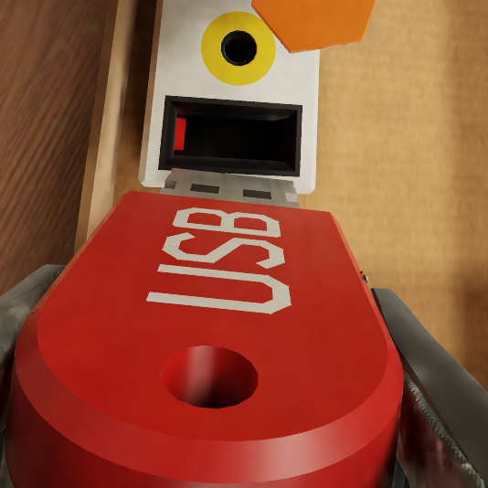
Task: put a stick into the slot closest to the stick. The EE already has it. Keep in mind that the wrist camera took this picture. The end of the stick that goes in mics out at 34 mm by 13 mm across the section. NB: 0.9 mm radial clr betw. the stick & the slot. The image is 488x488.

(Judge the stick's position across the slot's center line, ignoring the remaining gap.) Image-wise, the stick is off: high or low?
Low
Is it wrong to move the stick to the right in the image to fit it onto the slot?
No
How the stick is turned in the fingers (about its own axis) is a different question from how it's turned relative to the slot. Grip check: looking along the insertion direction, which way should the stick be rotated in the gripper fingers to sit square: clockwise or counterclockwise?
Counterclockwise
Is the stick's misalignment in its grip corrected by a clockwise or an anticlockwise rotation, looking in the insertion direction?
Anticlockwise
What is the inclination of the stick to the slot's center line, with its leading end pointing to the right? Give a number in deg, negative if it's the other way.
+8
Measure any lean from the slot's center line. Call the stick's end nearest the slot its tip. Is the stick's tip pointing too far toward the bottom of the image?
No
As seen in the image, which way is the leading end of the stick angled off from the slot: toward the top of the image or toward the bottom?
top
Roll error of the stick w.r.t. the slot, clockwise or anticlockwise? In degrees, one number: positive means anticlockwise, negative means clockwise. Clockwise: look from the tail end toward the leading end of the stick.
-2
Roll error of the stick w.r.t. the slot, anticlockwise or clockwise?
Clockwise
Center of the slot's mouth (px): (232, 136)
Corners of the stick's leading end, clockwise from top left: (173, 167), (292, 179), (287, 224), (168, 211)
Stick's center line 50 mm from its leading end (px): (221, 275)
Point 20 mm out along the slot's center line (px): (241, 134)
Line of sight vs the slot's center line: 7°
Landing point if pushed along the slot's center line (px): (226, 192)
